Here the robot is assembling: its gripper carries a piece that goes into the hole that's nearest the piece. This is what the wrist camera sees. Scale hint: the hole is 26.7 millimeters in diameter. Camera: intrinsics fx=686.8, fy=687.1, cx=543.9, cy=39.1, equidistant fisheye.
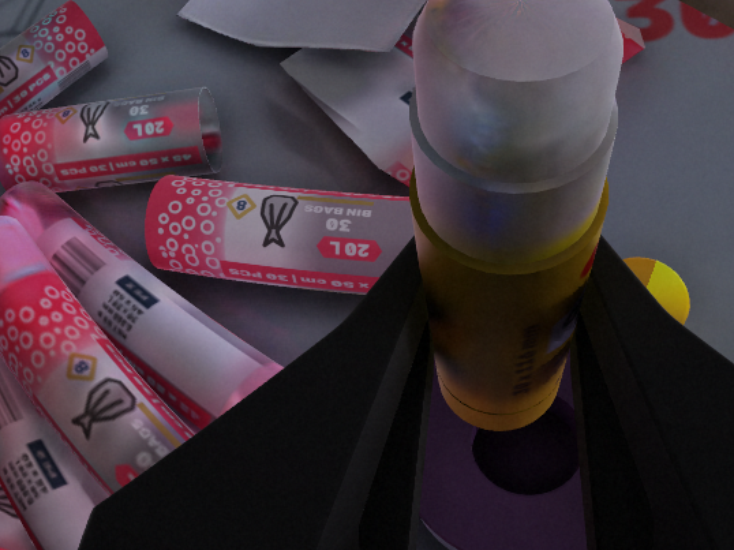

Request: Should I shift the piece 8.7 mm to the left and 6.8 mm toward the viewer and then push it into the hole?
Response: Not yet. That move goes the wrong way. Shift the piece 8.7 mm to the right and 6.8 mm toward the viewer. Then guide it straight in.
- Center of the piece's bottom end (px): (499, 375)
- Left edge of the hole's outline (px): (471, 430)
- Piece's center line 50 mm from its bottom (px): (505, 256)
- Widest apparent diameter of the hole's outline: 114 px
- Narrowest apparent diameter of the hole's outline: 106 px
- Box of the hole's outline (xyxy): [471, 388, 585, 494]
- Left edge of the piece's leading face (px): (439, 364)
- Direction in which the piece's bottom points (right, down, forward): [-0.07, 0.74, 0.67]
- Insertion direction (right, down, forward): [-0.08, 0.73, 0.68]
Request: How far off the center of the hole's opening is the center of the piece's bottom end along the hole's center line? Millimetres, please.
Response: Can't tell exactly from nearly end-on: about 12 to 29 mm. A look from the side would settle it.
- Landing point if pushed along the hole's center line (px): (496, 408)
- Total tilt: 1°
